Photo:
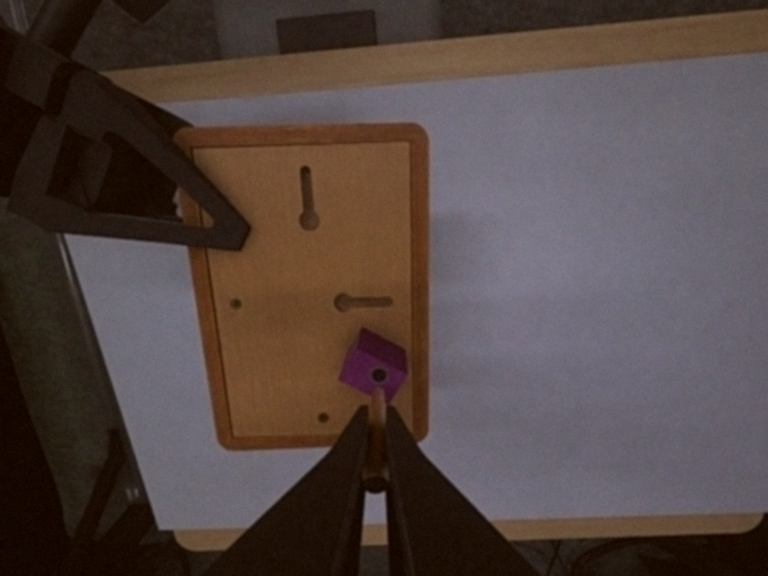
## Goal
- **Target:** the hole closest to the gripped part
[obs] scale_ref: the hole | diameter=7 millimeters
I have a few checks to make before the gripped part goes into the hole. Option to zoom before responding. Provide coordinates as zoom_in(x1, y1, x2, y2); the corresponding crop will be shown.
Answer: zoom_in(310, 360, 420, 470)
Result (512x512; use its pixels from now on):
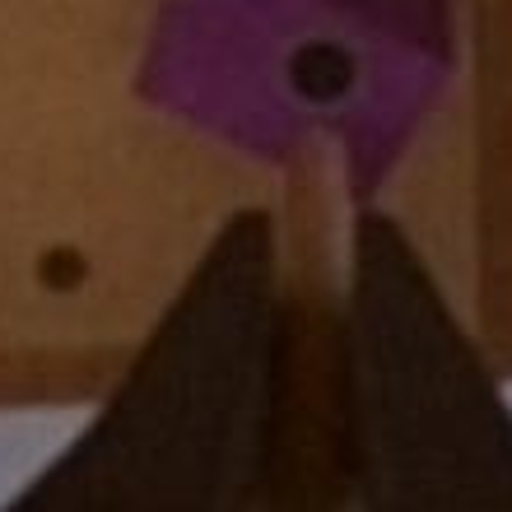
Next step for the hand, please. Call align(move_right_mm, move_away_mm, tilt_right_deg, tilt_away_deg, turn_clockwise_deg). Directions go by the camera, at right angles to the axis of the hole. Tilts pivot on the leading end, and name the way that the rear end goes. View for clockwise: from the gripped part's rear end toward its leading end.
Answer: align(0.0, -2.0, -2, -5, 0)
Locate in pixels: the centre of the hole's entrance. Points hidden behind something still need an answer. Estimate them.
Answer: (321, 71)
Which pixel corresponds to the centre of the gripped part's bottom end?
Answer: (315, 151)
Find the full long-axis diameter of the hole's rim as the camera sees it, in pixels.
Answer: 73
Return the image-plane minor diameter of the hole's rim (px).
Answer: 66
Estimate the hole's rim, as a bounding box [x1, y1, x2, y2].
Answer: [285, 38, 358, 104]
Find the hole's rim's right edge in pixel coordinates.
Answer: (358, 74)
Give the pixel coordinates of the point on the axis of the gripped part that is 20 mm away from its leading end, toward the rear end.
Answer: (311, 323)
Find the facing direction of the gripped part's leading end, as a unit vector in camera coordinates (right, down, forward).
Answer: [0.00, -0.32, 0.95]
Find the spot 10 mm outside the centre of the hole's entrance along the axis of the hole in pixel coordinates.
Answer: (317, 130)
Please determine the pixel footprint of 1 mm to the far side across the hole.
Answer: 9.4
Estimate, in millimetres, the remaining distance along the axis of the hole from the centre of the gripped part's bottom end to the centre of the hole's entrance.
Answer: 10.3 mm
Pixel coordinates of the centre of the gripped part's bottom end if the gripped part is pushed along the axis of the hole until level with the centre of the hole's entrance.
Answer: (320, 90)
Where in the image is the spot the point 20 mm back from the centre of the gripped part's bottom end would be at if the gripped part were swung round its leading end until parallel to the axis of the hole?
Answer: (304, 304)
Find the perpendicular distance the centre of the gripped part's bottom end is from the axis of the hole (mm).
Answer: 2.0
